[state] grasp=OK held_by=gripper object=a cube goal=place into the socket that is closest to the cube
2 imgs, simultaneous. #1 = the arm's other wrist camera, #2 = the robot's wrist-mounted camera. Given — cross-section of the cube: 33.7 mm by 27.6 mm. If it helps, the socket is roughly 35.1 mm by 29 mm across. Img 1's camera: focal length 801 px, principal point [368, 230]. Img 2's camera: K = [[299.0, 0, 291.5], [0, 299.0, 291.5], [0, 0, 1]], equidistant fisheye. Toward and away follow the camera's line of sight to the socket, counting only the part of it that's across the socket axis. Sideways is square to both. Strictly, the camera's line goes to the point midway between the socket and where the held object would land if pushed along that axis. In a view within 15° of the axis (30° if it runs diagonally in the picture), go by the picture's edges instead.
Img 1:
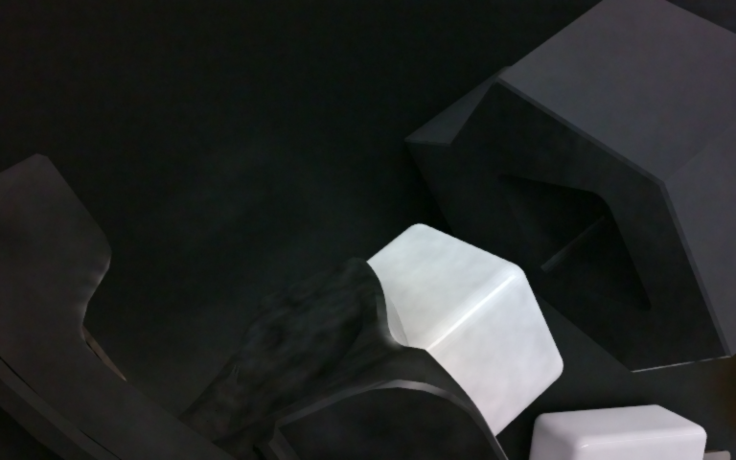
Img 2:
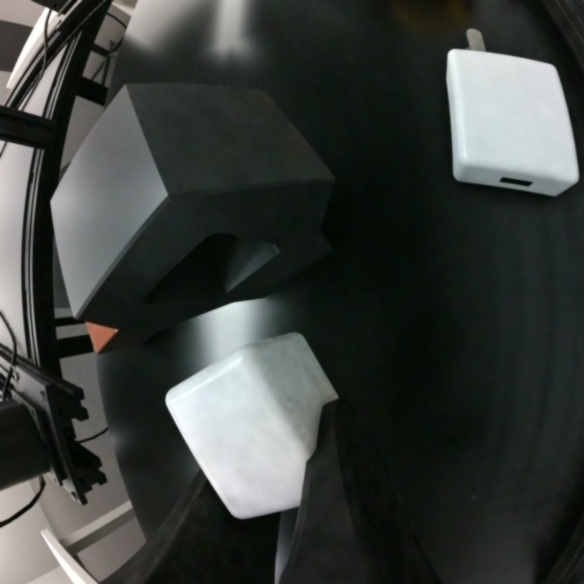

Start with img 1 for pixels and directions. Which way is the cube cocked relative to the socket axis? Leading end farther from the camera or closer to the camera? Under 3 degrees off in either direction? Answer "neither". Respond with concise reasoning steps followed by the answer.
Leading end at [492, 289]
10 mm back along its center line: [454, 321]
If it were straight, that would be at [453, 321]
The difference has a component of 0.2 px closer to the camera
At about 1.44 px/mm, that's 0.2 / 1.44 = 0.1 mm
Its back end leans asin(0.1 / 10) = 1° that way, so its leading end points farther from the camera
Final answer: neither
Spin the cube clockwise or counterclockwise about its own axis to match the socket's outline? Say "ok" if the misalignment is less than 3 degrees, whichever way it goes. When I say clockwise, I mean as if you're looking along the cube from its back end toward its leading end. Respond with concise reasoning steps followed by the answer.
Across its leading end, its midline runs from [467, 237] to [514, 337]
Matched to the socket, that would run from [462, 235] to [519, 340]
So it's rolled about 6° clockwise
Final answer: counterclockwise
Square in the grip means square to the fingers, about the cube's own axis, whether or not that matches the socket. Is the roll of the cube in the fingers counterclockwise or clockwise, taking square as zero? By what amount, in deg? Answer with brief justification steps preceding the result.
Across its leading end, its midline runs from [467, 237] to [514, 337]
Square in the fingers, that would run from [462, 235] to [520, 340]
So it's rolled about 7° clockwise
Final answer: 7 degrees clockwise
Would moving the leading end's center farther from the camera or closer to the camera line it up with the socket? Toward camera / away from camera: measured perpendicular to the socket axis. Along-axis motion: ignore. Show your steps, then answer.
Img 1: leading end at [492, 289], socket at [569, 239]
Img 2: leading end at [235, 358], socket at [217, 273]
Let g be the gap along the axis, d the offset away from img 1's camera, and s the offset downward in img 1
s ≈ -2.0 mm
In img 1 it looks 17.5 mm out along the axis: 0.9 g + 0.44 d = 17.5
In img 2 it looks -6.0 mm across the axis (right is positive): 0.91 d + 0.41 s = -6.0
Solving: g = 22.2 mm, d = -5.7 mm
Final answer: farther
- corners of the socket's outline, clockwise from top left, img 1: [493, 171], [603, 194], [655, 315], [543, 274]
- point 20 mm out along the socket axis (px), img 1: [499, 297]
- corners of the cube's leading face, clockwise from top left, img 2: [158, 394], [245, 340], [299, 328], [230, 369]
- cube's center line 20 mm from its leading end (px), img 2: [275, 429]
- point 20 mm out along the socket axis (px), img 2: [252, 340]
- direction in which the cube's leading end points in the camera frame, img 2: [-0.49, -0.85, 0.20]
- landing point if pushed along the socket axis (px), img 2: [197, 282]
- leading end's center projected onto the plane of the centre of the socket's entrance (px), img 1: [572, 223]
